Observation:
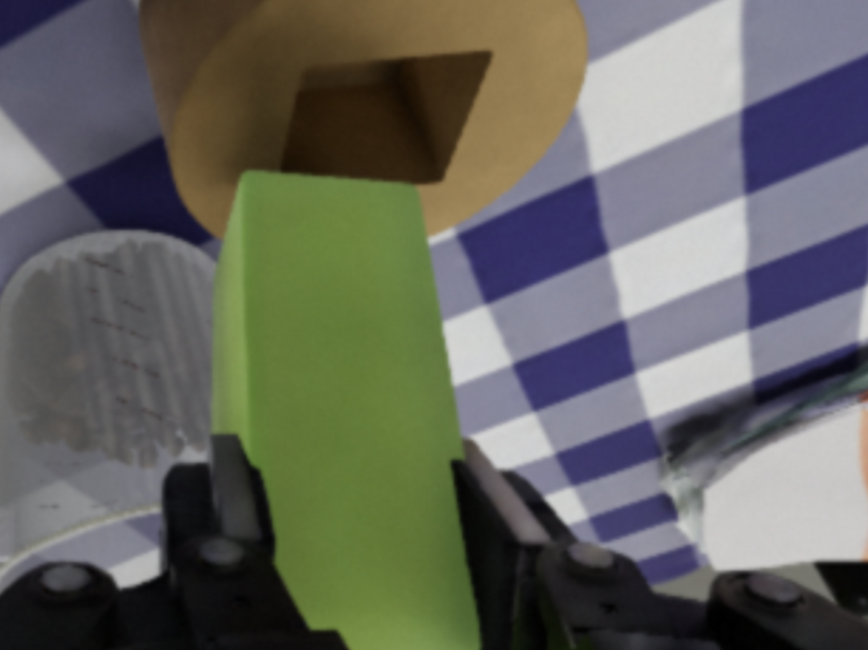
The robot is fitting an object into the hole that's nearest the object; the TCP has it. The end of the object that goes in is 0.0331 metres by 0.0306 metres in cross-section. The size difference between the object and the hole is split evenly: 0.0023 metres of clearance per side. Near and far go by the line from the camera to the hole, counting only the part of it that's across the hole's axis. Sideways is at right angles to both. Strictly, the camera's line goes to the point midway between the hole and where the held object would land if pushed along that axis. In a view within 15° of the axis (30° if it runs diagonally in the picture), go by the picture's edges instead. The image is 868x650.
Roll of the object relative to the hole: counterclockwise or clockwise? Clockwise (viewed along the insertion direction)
Clockwise
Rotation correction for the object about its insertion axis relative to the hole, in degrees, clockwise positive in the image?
-5
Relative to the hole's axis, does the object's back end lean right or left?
Left
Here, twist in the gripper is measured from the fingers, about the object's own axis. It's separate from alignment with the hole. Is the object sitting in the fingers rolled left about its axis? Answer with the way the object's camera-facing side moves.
No
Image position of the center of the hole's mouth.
(378,128)
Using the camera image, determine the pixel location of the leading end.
(310,224)
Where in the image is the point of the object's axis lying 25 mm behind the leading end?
(320,335)
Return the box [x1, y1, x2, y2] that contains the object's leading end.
[215, 162, 414, 277]
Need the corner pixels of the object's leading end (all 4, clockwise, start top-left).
(244,162), (414,178), (367,277), (215,264)
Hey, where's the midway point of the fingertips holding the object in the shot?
(331,492)
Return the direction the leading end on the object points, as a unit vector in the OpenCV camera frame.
[0.00, -0.83, 0.56]
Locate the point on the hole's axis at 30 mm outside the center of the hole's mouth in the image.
(426,243)
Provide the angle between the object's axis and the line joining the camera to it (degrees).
51
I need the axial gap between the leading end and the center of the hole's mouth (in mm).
19.2
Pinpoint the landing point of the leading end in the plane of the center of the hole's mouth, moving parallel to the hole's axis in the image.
(286,152)
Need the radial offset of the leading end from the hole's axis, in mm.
18.7
